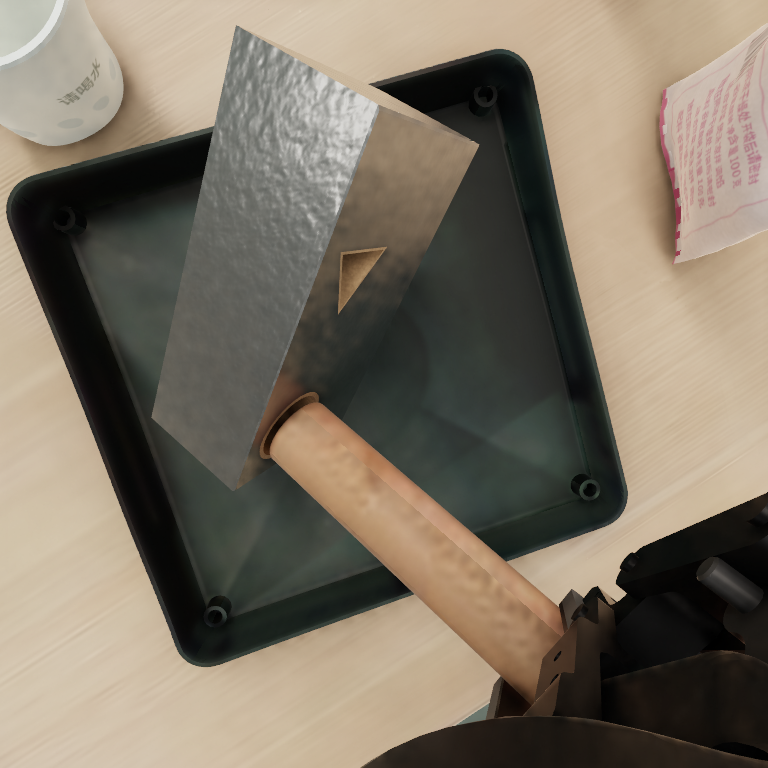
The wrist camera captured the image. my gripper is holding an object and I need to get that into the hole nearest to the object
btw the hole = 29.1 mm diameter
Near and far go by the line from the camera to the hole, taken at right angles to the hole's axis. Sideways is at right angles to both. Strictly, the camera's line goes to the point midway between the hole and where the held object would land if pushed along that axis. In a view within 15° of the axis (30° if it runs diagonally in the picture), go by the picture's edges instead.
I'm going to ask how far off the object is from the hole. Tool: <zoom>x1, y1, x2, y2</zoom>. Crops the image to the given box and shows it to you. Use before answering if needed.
<zoom>250, 320, 560, 630</zoom>
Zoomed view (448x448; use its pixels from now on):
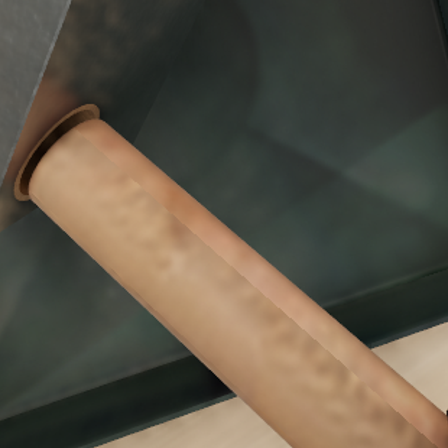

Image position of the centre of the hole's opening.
(58, 152)

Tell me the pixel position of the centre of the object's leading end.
(66, 158)

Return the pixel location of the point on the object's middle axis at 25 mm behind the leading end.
(132, 218)

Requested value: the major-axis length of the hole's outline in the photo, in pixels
108

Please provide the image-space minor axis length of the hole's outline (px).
36

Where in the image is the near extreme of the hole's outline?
(43, 140)

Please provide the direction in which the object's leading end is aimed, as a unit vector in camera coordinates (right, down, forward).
[-0.75, -0.59, 0.30]

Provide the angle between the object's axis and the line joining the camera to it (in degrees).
68

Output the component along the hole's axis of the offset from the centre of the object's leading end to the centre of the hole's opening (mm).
3.5

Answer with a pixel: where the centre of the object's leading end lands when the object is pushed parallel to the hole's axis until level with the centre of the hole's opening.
(57, 150)

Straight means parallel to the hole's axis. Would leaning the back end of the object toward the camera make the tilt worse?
Yes

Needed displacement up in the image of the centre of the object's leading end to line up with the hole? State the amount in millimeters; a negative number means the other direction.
-0.2

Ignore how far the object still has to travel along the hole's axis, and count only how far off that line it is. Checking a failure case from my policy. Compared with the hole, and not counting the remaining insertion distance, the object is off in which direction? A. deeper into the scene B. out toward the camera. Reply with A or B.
B

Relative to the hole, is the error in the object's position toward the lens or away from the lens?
Toward the lens

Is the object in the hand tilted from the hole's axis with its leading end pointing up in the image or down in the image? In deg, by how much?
2° up
